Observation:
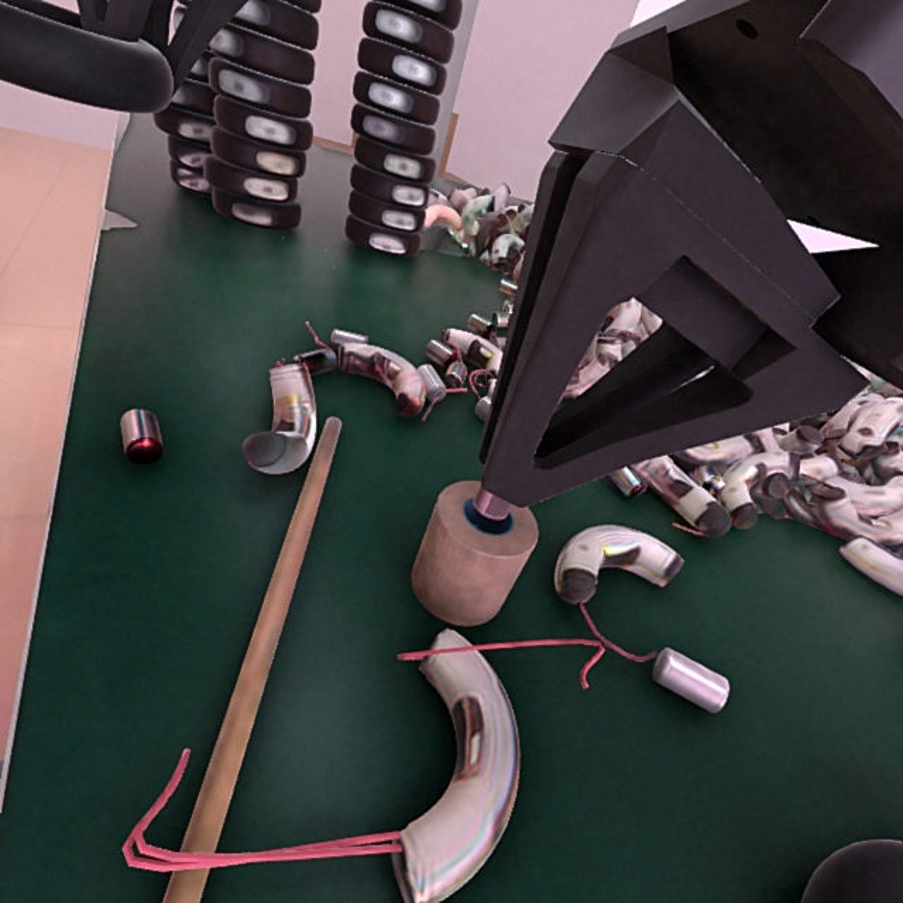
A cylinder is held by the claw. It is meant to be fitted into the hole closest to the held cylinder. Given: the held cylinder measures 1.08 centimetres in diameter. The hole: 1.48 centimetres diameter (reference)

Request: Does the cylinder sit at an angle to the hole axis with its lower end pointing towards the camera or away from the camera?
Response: Towards

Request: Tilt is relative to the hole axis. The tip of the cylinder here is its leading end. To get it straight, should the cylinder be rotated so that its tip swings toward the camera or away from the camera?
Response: Away from the camera

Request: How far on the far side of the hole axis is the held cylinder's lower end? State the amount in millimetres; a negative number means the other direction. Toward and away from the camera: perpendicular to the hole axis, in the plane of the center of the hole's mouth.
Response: 0

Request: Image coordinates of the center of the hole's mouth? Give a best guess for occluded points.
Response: (488, 515)

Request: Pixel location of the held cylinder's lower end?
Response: (489, 508)

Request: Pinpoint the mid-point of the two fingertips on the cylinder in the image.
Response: (498, 482)

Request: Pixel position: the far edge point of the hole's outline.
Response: (494, 501)

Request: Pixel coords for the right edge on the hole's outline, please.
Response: (511, 526)

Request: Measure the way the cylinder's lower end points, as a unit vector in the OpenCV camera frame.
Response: [-0.33, 0.80, 0.49]

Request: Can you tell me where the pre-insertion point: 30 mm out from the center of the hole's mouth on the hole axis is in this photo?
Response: (525, 434)

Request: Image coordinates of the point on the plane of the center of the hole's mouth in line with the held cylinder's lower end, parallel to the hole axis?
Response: (486, 515)
